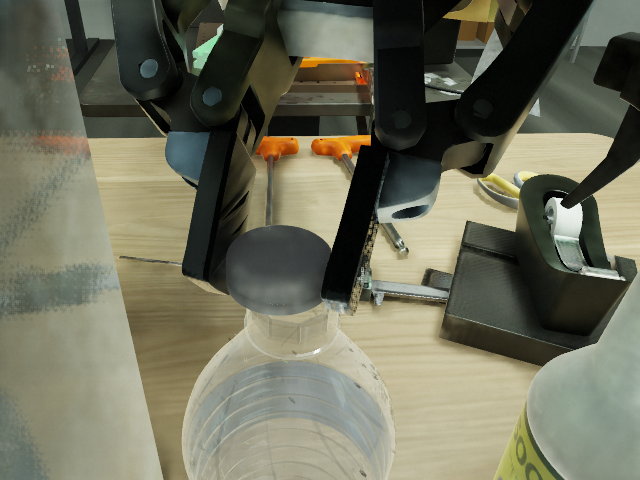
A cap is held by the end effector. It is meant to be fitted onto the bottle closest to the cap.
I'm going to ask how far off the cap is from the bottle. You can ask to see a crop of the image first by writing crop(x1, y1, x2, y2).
crop(190, 190, 380, 380)
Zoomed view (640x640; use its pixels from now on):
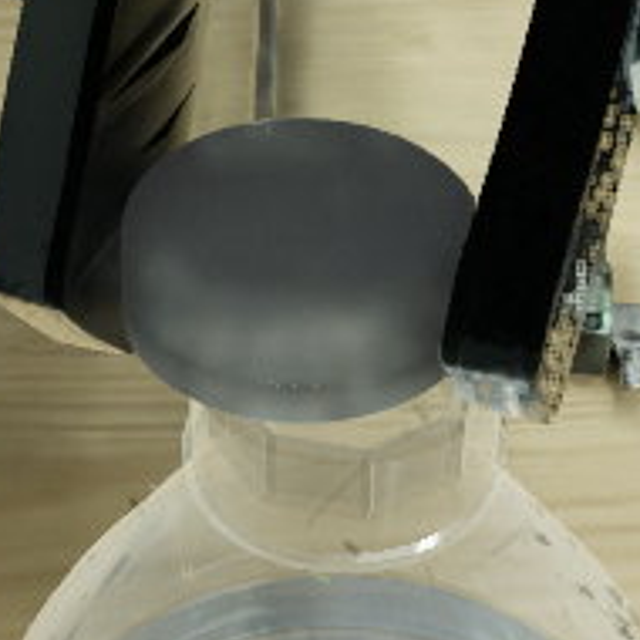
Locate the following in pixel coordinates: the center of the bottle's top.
(347, 365)
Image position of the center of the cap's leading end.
(302, 309)
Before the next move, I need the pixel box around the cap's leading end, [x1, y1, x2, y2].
[124, 208, 479, 428]
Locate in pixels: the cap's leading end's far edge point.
(305, 208)
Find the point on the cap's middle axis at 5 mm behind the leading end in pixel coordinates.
(303, 254)
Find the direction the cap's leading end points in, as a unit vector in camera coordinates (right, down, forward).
[-0.06, 0.84, 0.55]
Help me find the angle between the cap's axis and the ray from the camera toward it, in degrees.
52
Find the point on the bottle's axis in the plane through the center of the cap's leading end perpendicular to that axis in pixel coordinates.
(348, 310)
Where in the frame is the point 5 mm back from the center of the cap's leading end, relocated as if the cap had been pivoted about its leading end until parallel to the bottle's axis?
(302, 256)
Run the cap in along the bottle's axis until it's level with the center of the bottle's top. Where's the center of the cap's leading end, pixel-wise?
(302, 363)
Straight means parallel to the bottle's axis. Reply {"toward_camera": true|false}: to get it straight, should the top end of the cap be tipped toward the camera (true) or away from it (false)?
{"toward_camera": true}
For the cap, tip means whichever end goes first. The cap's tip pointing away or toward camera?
toward
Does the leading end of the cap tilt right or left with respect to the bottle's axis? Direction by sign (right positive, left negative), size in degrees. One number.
-1
